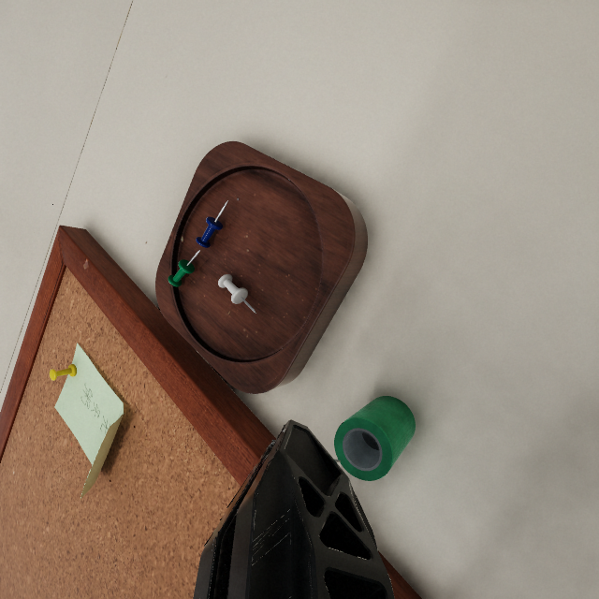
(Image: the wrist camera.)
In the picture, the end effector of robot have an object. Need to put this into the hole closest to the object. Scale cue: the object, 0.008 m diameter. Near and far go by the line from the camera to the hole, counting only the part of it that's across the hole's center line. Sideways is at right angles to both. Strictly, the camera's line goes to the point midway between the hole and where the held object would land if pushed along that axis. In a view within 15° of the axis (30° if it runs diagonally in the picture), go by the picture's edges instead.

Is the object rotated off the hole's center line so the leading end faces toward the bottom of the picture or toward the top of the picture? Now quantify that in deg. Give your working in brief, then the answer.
Leading end at (340, 461)
10 mm back along its center line: (316, 459)
If it were straight, that would be at (325, 475)
The difference has a component of 18.0 px toward the top of the picture
At about 3.89 px/mm, that's 18.0 / 3.89 = 4.6 mm
Its tail end leans asin(4.6 / 10) = 27° that way, so its leading end points toward the bottom of the picture
Final answer: down, 27°
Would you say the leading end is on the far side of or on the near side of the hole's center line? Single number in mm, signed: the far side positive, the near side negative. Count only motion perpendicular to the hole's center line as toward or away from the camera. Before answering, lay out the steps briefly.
Leading end at (340, 461), hole at (361, 449)
Gap along the axis ≈ 4.0 mm
Pushed straight in, it lands at (346, 455)
Its miss has a component of 16.1 px to the far side
Scale that way ≈ 2.84 px/mm
Offset = 16.1 / 2.84 = 5.7 mm
Final answer: 5.7
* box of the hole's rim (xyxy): [344, 430, 379, 468]
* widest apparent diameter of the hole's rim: 40 px
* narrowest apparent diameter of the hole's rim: 32 px
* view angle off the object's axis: 43°
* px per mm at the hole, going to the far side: 2.9
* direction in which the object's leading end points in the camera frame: [0.76, 0.30, 0.58]
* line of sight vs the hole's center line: 31°
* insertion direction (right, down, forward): [0.52, 0.00, 0.86]
